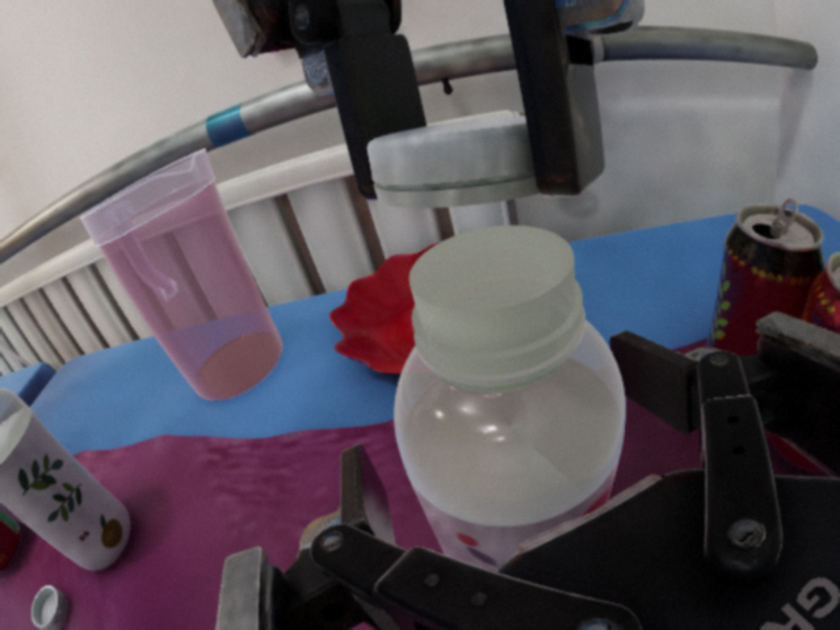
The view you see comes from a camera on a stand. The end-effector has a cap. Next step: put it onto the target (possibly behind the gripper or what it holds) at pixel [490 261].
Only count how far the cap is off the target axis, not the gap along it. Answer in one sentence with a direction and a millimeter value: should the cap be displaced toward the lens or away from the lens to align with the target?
It should be displaced 6 mm toward the lens.

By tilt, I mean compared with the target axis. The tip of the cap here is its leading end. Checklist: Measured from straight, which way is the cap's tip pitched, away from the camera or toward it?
The tip is pitched 6° toward the camera.

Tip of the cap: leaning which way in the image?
Left
